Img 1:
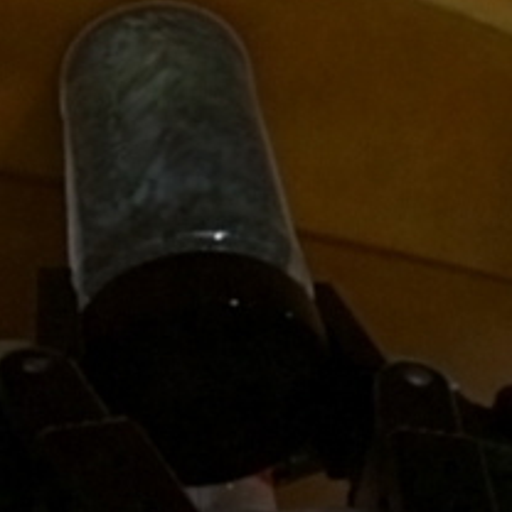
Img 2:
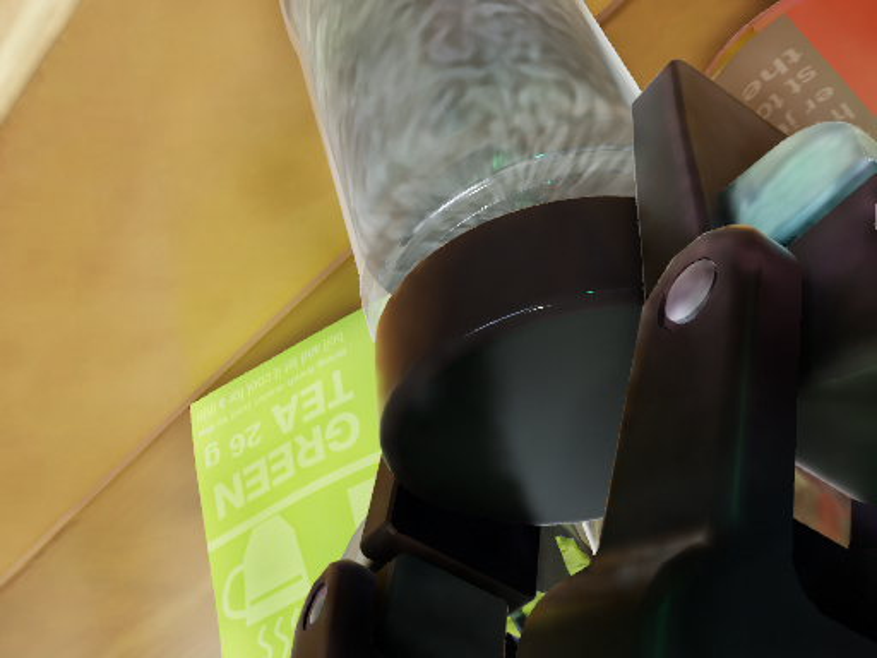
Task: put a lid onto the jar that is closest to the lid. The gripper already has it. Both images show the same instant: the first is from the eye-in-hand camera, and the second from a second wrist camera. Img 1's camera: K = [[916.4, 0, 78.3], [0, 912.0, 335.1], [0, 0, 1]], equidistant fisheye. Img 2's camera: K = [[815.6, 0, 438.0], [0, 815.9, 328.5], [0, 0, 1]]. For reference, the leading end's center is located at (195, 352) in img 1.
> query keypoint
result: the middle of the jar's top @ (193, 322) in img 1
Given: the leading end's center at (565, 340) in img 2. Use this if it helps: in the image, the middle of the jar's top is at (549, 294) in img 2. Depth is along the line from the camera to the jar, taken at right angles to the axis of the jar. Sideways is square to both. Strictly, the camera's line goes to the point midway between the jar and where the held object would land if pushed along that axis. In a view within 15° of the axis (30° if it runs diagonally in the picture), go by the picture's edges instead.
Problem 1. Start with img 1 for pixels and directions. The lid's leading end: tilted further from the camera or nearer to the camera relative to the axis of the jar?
further
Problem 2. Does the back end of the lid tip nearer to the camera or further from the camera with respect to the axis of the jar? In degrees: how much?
nearer, 11 degrees
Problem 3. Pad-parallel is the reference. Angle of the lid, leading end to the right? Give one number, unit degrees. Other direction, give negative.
0
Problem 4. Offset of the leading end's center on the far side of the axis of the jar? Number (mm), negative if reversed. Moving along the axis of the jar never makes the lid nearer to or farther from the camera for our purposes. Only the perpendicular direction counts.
-0.2
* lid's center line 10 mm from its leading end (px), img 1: (202, 393)
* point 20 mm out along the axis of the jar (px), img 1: (206, 417)
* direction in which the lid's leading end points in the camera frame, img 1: [-0.01, -0.67, 0.75]
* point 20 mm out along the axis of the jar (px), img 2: (612, 436)
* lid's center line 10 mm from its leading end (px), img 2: (582, 411)
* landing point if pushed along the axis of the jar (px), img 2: (546, 296)
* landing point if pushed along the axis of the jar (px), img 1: (191, 322)
